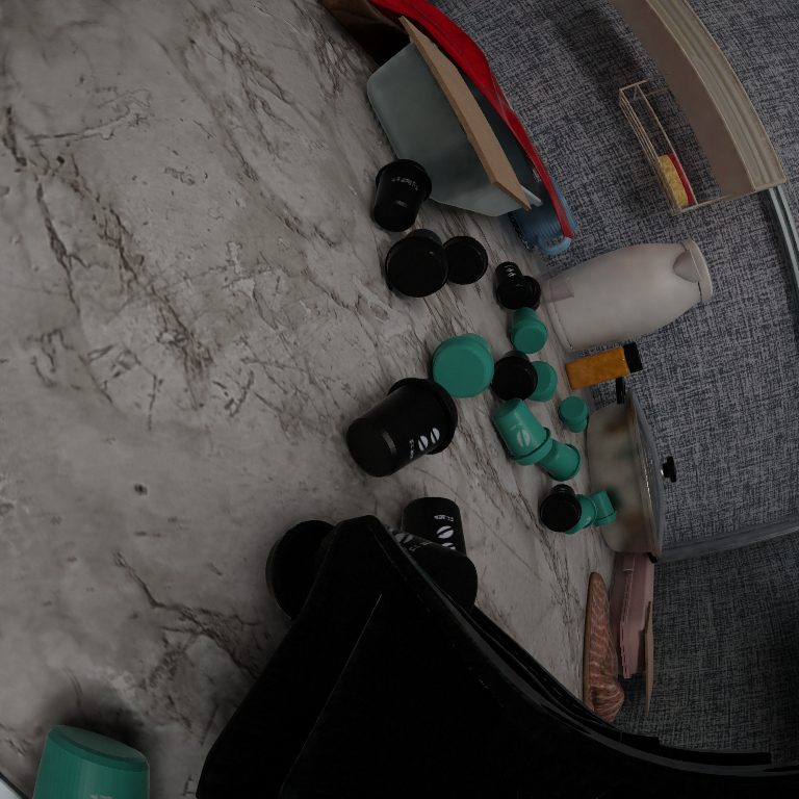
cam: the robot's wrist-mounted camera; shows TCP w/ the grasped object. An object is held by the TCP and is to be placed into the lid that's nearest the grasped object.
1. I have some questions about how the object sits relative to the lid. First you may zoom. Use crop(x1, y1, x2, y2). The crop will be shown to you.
crop(220, 460, 530, 770)
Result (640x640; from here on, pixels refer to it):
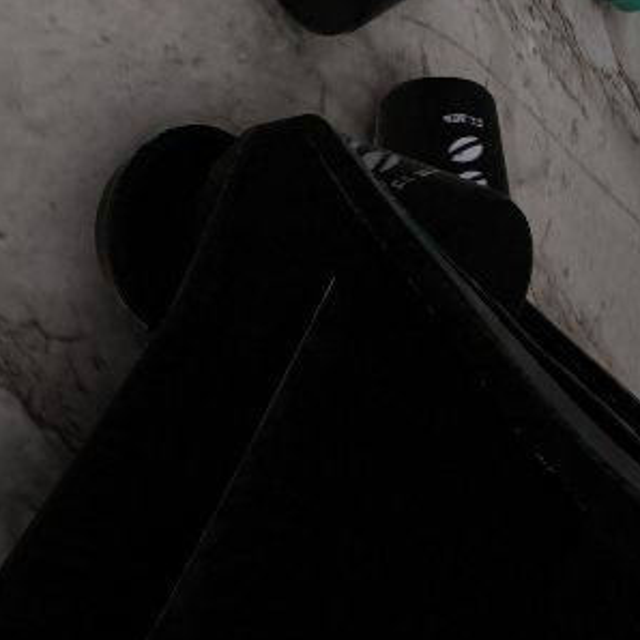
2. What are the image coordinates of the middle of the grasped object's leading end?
[271, 212]
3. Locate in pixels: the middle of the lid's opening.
[206, 236]
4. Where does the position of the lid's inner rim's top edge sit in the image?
[209, 137]
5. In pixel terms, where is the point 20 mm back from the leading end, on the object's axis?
[362, 247]
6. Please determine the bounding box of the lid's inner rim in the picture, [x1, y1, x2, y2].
[124, 137, 276, 333]
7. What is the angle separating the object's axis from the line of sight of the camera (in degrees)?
43.0 degrees
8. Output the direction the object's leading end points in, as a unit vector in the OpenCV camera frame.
[-0.72, 0.03, 0.69]
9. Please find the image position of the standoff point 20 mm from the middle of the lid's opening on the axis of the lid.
[297, 241]
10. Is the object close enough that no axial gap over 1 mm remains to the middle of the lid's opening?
no
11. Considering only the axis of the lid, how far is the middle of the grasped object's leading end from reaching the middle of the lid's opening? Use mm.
9.7 mm
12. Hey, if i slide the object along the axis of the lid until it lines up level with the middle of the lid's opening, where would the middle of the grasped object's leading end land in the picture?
[229, 211]
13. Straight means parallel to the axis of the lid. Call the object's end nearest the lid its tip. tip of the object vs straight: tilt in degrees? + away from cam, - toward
+3.7°
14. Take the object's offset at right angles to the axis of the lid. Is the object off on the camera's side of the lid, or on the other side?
the other side
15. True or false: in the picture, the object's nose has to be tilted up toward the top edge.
False
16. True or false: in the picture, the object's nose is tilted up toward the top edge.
True
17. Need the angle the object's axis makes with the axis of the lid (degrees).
14.9 degrees
